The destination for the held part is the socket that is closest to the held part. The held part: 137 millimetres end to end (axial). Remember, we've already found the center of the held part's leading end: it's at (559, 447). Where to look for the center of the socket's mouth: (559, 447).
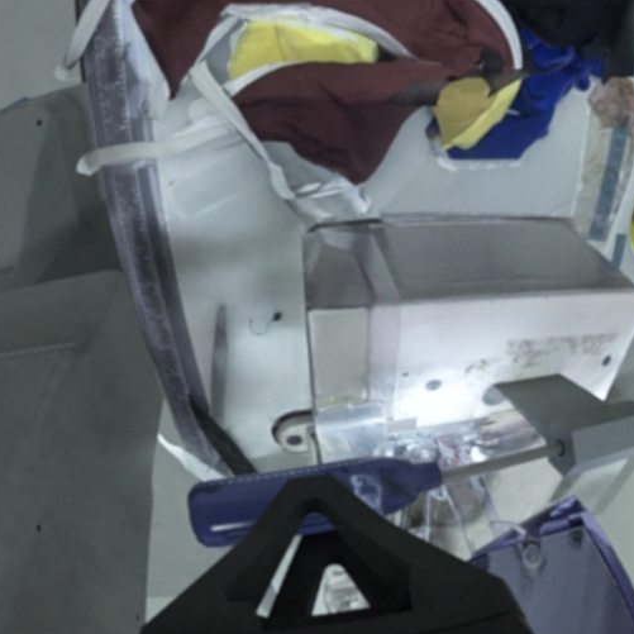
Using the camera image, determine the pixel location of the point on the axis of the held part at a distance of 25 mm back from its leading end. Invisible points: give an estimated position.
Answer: (505, 462)

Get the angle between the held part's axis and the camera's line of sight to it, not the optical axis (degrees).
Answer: 56

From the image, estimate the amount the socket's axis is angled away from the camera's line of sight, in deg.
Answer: 58

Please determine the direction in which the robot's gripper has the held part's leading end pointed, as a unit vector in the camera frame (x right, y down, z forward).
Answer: [0.96, -0.14, 0.23]

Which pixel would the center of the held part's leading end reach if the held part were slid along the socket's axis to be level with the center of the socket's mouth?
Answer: (562, 446)

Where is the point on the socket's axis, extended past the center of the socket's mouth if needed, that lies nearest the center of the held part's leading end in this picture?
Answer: (556, 448)

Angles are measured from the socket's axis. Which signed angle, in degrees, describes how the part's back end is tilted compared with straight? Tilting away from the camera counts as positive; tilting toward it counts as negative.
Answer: -2°

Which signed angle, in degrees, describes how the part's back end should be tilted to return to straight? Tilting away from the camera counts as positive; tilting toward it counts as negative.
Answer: +2°
